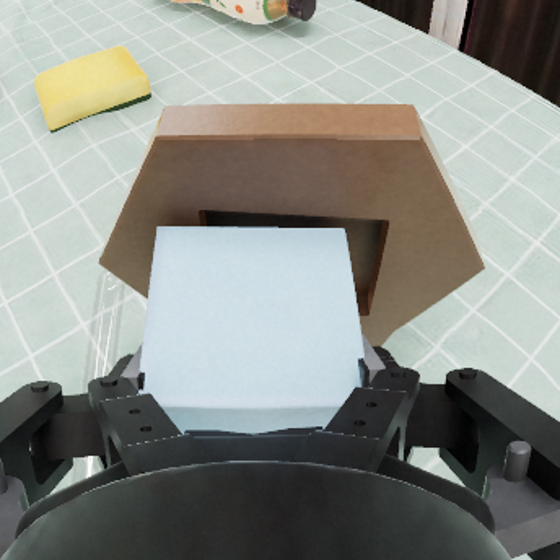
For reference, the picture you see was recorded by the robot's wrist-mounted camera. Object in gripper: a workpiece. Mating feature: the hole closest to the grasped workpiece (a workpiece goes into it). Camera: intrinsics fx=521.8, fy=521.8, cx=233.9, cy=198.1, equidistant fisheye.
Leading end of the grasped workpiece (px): (250, 281)
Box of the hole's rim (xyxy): [188, 210, 392, 316]
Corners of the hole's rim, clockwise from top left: (188, 210), (392, 212), (368, 316), (213, 313)
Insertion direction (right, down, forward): [0.09, -0.74, 0.67]
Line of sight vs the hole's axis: 55 deg
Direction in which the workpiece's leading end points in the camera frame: [0.01, -0.71, 0.71]
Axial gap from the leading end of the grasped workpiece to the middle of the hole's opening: 4.1 mm
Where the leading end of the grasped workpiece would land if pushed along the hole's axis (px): (251, 273)

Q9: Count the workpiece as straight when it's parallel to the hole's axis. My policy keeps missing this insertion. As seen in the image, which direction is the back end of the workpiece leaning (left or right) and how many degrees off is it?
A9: Right, 5 degrees

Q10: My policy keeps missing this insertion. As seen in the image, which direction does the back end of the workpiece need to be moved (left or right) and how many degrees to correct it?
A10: Left, 5 degrees

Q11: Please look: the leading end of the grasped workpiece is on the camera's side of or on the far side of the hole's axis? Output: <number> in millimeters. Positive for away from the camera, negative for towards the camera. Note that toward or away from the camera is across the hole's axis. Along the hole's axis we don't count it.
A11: 3.7

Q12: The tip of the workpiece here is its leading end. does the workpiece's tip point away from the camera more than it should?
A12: yes
